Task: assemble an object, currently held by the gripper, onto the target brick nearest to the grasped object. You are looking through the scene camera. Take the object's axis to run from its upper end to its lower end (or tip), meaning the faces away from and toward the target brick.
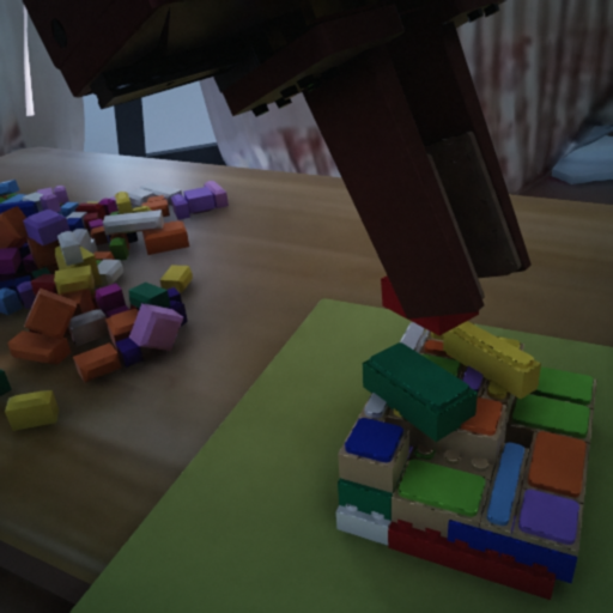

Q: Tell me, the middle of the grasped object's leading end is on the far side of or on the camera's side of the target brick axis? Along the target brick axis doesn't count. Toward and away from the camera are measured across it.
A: Far side
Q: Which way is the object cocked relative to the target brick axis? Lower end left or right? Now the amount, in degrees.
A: Right, 2.8°
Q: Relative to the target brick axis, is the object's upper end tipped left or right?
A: Left
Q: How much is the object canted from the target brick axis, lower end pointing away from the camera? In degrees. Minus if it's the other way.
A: -1.2
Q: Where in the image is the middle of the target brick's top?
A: [417, 371]
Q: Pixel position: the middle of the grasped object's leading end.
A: [429, 310]
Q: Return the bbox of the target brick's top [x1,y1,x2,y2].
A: [366, 340, 473, 407]
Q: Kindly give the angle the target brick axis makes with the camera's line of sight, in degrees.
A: 52.6°
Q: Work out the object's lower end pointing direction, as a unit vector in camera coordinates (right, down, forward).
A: [0.12, 0.86, 0.49]
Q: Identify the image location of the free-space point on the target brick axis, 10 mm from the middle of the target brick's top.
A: [418, 343]
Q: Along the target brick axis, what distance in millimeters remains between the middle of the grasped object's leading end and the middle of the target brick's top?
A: 13.7 mm
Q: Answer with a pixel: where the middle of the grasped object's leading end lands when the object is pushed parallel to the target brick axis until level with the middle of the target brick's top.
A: [427, 348]
